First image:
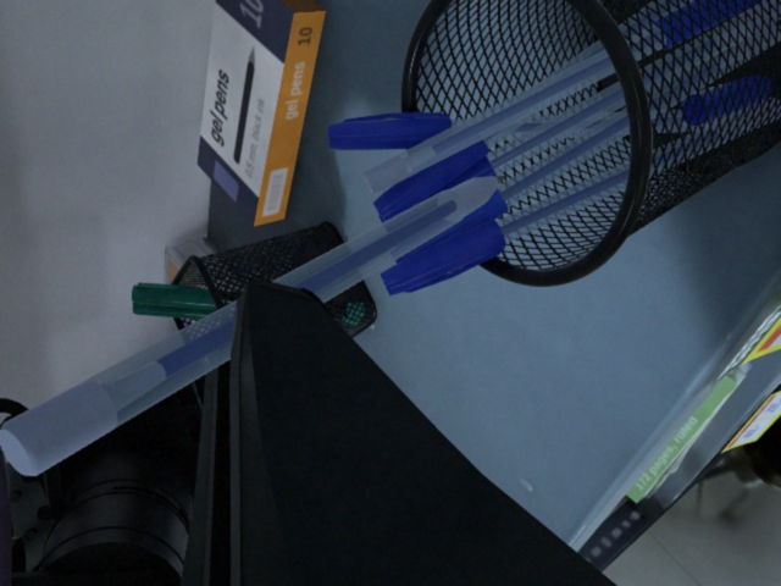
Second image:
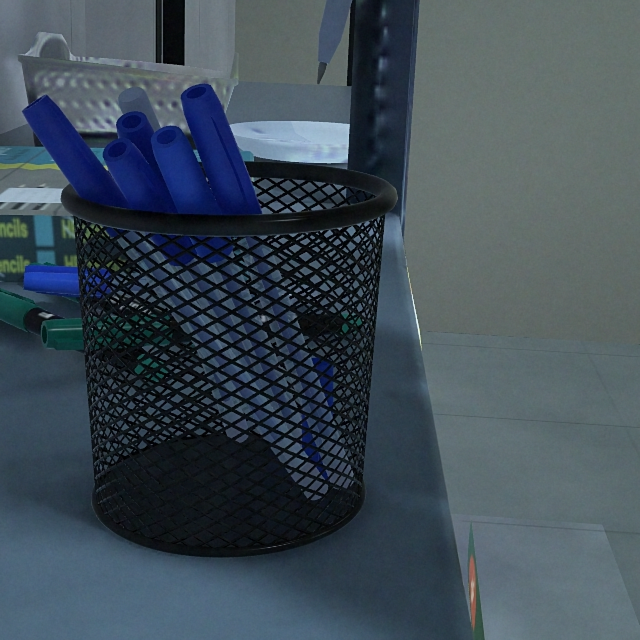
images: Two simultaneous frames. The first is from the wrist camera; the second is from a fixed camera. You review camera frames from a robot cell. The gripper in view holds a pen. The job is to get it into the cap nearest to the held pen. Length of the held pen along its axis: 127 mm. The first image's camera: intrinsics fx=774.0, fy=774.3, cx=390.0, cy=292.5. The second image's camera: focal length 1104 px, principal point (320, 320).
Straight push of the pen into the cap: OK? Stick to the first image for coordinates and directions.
No. Swing the pen's back end 5° toward the top of the picture and 15° to the far side, pivoting on its leading end. Then push it straight in.
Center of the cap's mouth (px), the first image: (694, 110)
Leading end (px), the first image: (504, 176)
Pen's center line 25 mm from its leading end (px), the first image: (451, 206)
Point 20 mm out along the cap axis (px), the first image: (655, 124)
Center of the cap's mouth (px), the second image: (317, 361)
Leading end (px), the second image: (318, 84)
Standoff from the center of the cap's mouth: 81 mm
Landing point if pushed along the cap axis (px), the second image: (315, 362)
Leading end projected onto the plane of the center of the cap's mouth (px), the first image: (692, 109)
